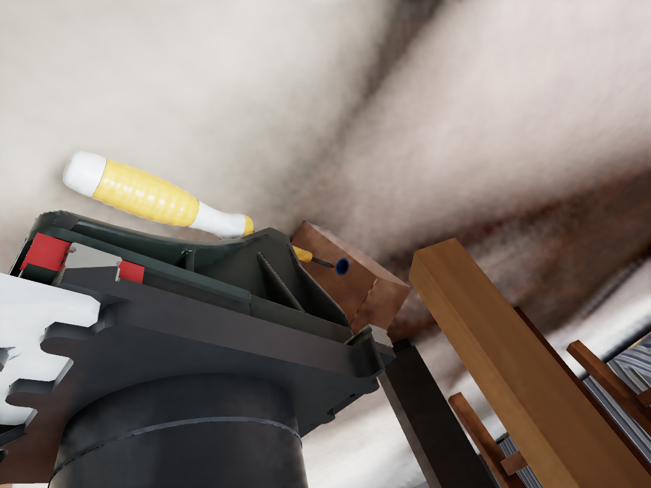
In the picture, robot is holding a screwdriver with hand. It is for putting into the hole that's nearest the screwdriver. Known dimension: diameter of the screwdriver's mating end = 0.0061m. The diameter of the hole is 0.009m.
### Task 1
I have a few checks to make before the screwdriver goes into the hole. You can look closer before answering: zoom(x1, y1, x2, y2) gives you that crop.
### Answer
zoom(300, 210, 400, 310)
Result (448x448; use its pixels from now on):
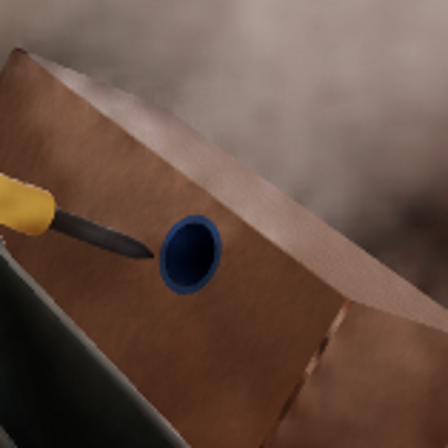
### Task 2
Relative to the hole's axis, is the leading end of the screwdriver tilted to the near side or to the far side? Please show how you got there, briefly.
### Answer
Leading end at (152, 256)
20 mm back along its center line: (44, 215)
If it were straight, that would be at (46, 222)
The difference has a component of 4.7 px to the far side
At about 5.28 px/mm, that's 4.7 / 5.28 = 0.9 mm
Its rear end leans asin(0.9 / 20) = 3° that way, so its leading end points to the near side
Answer: near side
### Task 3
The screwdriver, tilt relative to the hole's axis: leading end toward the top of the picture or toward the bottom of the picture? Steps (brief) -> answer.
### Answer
Leading end at (152, 256)
20 mm back along its center line: (44, 215)
If it were straight, that would be at (46, 222)
The difference has a component of 6.1 px toward the top of the picture
At about 7.89 px/mm, that's 6.1 / 7.89 = 0.8 mm
Its rear end leans asin(0.8 / 20) = 2° that way, so its leading end points toward the bottom of the picture
Answer: down
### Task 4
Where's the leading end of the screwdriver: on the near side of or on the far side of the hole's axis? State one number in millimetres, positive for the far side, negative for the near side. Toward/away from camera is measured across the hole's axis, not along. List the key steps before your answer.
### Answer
Leading end at (152, 256), hole at (189, 254)
Gap along the axis ≈ 4.7 mm
Pushed straight in, it lands at (175, 263)
Its miss has a component of 10.8 px to the far side
Scale that way ≈ 5.37 px/mm
Offset = 10.8 / 5.37 = 2.0 mm
Answer: 2.0
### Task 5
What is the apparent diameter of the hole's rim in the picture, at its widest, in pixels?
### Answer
66 px
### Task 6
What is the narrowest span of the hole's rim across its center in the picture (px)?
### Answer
48 px
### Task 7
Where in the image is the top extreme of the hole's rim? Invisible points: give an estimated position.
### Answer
(200, 223)
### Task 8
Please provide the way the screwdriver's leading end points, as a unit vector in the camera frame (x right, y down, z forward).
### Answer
[0.70, 0.30, 0.65]
